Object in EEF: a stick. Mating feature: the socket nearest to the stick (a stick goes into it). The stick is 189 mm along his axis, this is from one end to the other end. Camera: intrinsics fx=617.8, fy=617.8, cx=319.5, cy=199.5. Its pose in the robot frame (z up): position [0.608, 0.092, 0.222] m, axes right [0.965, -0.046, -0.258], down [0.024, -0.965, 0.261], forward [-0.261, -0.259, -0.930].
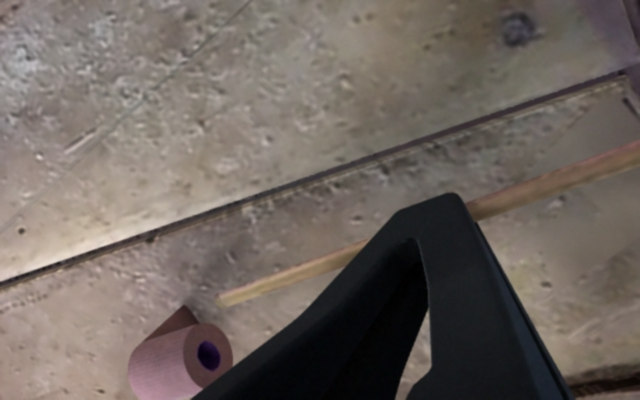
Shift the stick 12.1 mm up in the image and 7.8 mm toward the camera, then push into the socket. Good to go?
No. That move goes the wrong way. Shift the stick 12.1 mm down in the image and 7.8 mm toward the camera. Then slide it straight in.

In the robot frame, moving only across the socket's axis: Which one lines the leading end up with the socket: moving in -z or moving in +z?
+z

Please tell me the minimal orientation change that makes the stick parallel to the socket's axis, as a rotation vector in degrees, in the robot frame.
[0, 0, 0]

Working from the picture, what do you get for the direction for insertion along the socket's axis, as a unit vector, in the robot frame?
[-0.88, -0.42, -0.20]
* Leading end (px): (220, 300)
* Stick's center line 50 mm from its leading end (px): (383, 243)
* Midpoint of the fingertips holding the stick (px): (435, 215)
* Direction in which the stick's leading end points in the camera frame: [-0.78, 0.33, 0.53]
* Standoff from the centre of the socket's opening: 1.1 mm
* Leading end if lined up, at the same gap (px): (212, 355)
